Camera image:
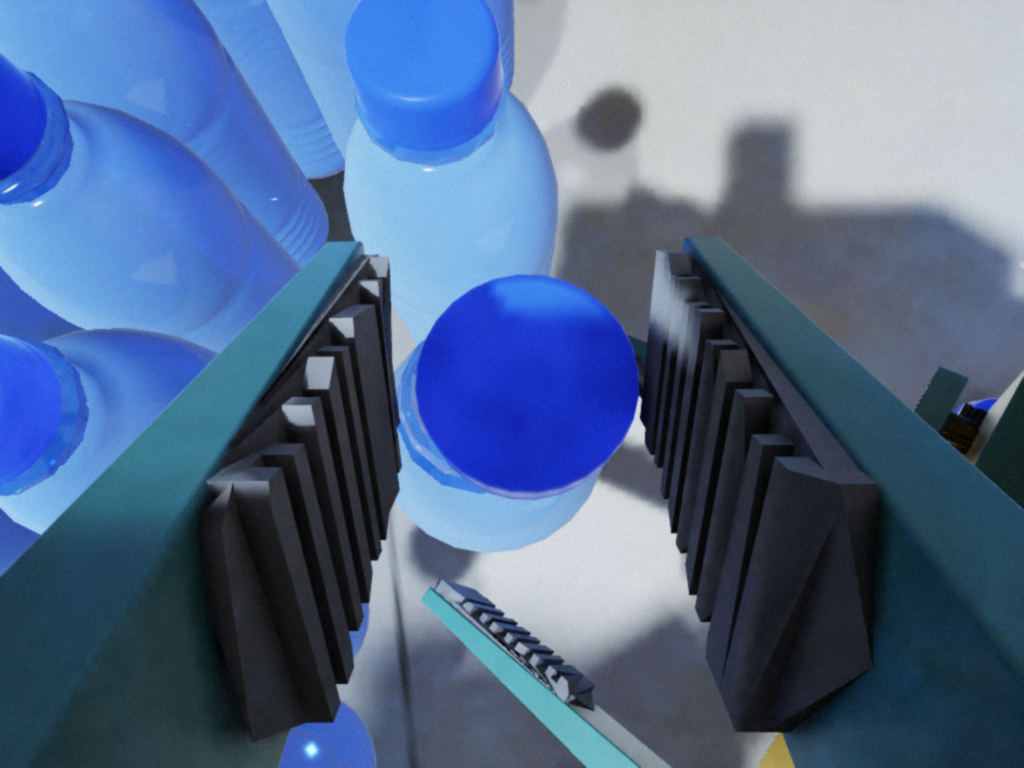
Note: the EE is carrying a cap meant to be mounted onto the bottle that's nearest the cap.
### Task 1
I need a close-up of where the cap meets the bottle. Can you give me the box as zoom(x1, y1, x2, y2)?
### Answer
zoom(330, 170, 820, 660)
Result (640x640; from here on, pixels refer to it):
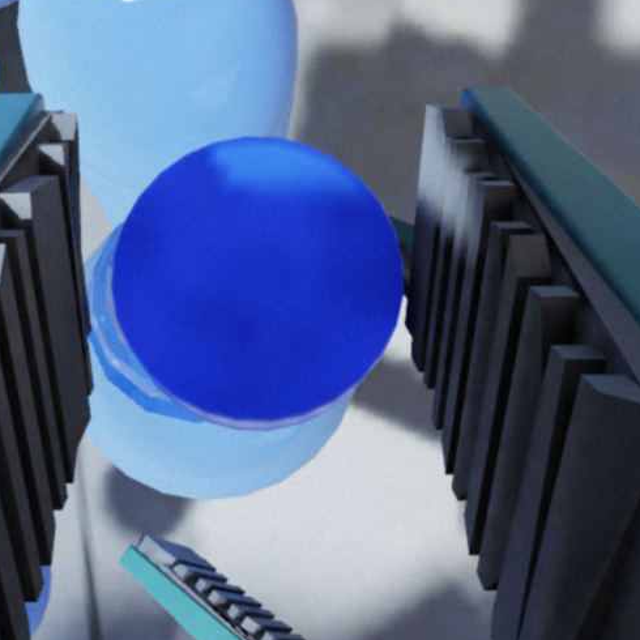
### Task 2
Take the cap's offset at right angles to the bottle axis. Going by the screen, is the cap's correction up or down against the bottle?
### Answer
The correction is up on the screen.
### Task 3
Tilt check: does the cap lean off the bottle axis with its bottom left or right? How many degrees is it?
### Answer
0 degrees
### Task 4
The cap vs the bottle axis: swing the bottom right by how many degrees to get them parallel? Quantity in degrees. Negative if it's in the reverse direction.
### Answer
0
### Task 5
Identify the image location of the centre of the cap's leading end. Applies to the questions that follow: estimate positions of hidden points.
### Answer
(256, 297)
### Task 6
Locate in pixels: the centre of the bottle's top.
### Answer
(190, 288)
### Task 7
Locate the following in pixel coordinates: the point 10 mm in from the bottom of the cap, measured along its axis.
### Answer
(257, 278)
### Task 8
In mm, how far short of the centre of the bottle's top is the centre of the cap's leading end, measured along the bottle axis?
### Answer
Can't tell exactly when looking along the axis: probably 8 to 19 mm. A look from the side would settle it.
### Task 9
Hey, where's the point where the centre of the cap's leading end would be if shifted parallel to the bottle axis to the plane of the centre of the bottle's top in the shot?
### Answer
(255, 310)
